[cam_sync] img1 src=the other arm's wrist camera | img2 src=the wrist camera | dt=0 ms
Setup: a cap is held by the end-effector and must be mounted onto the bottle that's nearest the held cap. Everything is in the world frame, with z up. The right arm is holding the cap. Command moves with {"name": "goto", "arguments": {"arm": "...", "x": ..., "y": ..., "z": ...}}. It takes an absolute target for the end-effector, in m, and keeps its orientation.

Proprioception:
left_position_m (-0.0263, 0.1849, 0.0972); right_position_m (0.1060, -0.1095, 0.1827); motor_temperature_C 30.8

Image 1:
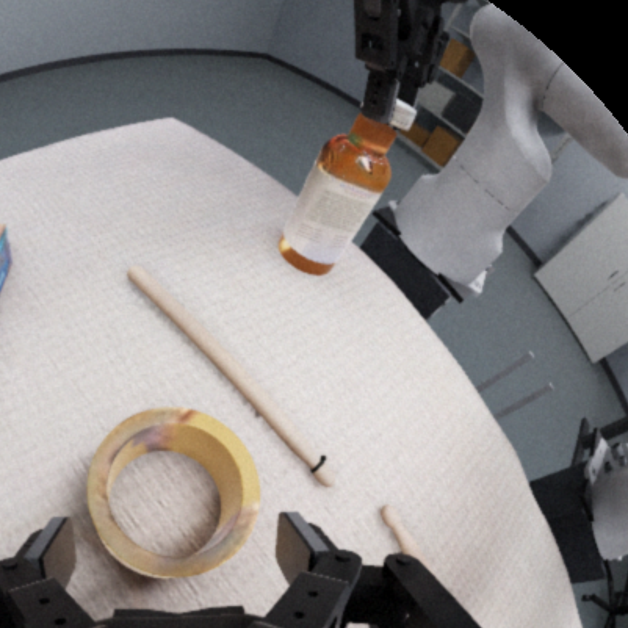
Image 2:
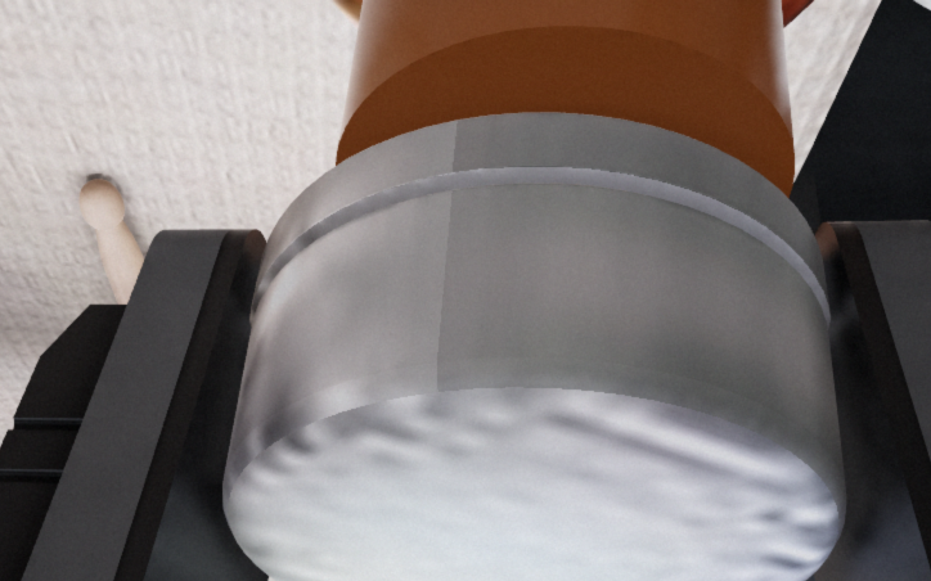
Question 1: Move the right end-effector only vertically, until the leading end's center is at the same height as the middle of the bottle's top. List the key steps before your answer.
Now at (0.1060, -0.1095, 0.1827)
Move by (0.0000, 0.0000, -0.0085)
x: 0.1060 + 0.0000 = 0.1060
y: -0.1095 + 0.0000 = -0.1095
z: 0.1827 - 0.0085 = 0.1742
Final answer: {"name": "goto", "arguments": {"arm": "right", "x": 0.1060, "y": -0.1095, "z": 0.1742}}
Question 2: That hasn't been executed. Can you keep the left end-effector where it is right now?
{"name": "goto", "arguments": {"arm": "left", "x": -0.0263, "y": 0.1849, "z": 0.0972}}
